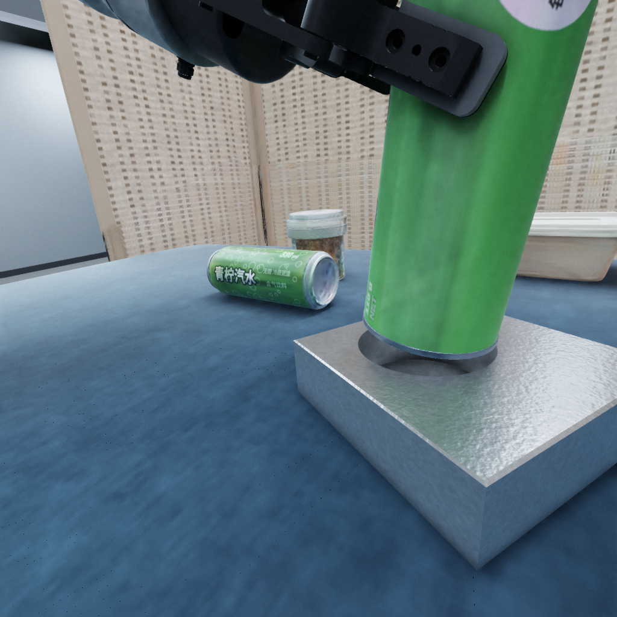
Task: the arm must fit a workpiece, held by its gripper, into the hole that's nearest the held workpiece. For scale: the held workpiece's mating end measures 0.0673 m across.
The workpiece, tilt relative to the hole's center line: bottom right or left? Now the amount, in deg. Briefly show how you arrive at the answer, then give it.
Bottom at [427, 324]
50 mm back along its center line: [446, 229]
If it were straight, that would be at [430, 227]
The difference has a component of 15.8 px right
At about 2.24 px/mm, that's 15.8 / 2.24 = 7.1 mm
Its top leans asin(7.1 / 50) = 8° that way, so its bottom points left
Answer: Left, 8°
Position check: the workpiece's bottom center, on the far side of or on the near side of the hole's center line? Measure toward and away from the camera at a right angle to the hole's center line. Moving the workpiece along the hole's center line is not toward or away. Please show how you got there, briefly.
Bottom at [427, 324], hole at [424, 343]
Gap along the axis ≈ 9.2 mm
Pushed straight in, it lands at [426, 340]
Its miss has a component of 2.7 px to the far side
Scale that way ≈ 0.79 px/mm
Offset = 2.7 / 0.79 = 3.4 mm
Answer: Far side
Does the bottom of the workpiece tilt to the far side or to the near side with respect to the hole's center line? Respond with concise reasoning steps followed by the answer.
If it were straight, the workpiece would be seen about 68° from end-on
It's seen about 65° from end-on
Its top leans 68 - 65 = 3° to the near side, so its bottom points to the far side
Answer: Far side
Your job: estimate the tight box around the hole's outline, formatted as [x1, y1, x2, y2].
[358, 319, 497, 376]
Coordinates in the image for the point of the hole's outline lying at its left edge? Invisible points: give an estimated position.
[359, 339]
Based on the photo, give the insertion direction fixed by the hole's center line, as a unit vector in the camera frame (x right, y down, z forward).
[0.08, 0.94, 0.33]
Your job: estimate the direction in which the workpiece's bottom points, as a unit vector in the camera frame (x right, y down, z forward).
[-0.04, 0.91, 0.42]
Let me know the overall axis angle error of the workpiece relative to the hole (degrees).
9°
